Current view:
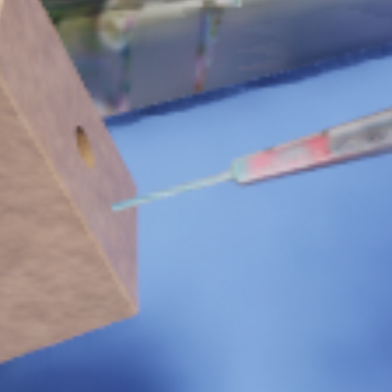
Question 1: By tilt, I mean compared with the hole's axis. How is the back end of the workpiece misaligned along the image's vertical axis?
Tilted down

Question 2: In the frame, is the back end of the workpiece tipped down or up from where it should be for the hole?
down

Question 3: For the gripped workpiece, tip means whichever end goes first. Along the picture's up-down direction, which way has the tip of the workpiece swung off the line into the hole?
Upward

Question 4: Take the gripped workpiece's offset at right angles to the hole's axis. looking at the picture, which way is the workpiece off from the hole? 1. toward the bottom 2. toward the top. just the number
1
